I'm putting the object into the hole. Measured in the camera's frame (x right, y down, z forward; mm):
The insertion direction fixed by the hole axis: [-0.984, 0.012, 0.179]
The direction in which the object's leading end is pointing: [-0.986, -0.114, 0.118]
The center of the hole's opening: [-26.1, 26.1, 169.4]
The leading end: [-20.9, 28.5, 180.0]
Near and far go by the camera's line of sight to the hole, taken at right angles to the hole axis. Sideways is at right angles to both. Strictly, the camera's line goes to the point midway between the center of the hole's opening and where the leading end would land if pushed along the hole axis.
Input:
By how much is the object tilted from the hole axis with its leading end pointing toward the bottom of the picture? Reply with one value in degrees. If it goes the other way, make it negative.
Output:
-7
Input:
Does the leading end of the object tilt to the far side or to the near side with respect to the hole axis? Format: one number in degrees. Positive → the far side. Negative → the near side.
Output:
-5
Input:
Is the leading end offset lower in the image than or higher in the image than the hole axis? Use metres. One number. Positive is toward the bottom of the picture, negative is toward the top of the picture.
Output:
0.001
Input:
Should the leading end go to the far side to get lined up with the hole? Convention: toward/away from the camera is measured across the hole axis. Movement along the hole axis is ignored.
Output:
no
